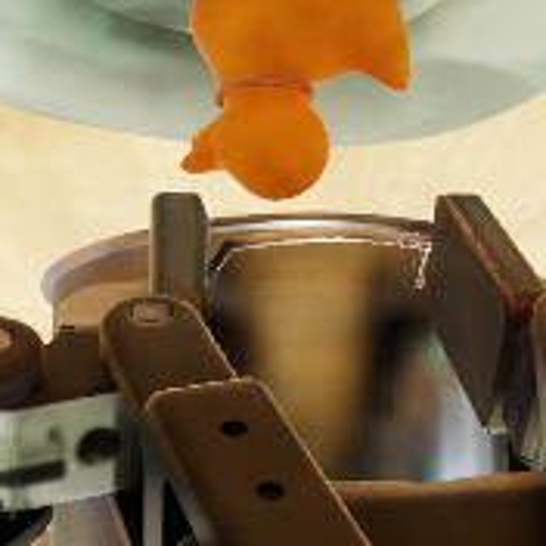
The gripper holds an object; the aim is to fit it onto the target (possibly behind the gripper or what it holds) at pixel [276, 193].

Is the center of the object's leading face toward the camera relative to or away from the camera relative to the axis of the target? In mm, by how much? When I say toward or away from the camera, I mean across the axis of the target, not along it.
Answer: Unclear from this view: somewhere between 6 mm toward and 5 mm away. A closer look or another angle would help.
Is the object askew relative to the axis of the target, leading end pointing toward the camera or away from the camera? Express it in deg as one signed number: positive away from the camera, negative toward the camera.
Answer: +3
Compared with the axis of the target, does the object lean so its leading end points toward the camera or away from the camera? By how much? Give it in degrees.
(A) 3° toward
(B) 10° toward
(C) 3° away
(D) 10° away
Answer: C
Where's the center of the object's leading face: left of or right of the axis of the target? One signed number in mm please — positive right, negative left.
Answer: 0
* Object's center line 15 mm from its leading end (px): [278, 356]
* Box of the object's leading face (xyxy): [40, 208, 507, 336]
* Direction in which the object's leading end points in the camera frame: [-0.01, -0.92, 0.38]
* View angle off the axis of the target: 73°
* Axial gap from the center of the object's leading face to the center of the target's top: 20 mm
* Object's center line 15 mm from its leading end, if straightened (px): [275, 357]
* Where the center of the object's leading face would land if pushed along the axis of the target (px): [274, 192]
